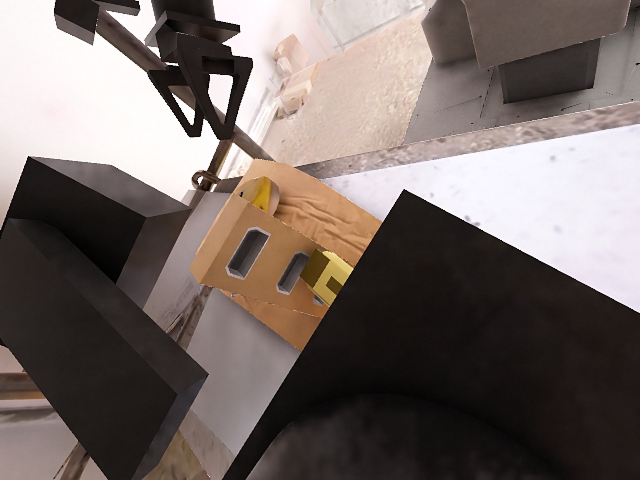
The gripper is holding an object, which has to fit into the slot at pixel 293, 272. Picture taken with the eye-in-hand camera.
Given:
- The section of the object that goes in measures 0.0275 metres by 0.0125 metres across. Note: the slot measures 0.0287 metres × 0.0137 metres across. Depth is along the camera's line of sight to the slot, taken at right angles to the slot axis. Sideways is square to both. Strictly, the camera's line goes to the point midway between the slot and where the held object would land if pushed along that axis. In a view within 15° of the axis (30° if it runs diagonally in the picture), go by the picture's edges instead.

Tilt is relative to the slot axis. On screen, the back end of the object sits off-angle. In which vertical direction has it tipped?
Down
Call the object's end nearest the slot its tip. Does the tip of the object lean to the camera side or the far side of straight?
It leans to the camera side, by 9°.
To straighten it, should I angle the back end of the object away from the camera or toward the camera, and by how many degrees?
Toward the camera, 9 degrees
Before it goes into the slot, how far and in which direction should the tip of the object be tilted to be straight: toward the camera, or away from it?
9° away from the camera
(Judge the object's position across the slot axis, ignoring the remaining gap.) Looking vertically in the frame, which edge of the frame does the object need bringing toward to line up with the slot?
The bottom edge
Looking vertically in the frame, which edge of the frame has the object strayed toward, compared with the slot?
The top edge
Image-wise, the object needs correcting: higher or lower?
Lower
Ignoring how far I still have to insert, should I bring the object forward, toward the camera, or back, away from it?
I should bring it forward.
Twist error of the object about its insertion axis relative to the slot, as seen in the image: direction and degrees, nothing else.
counterclockwise 7°
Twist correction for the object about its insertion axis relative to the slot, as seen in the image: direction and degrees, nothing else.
clockwise 7°
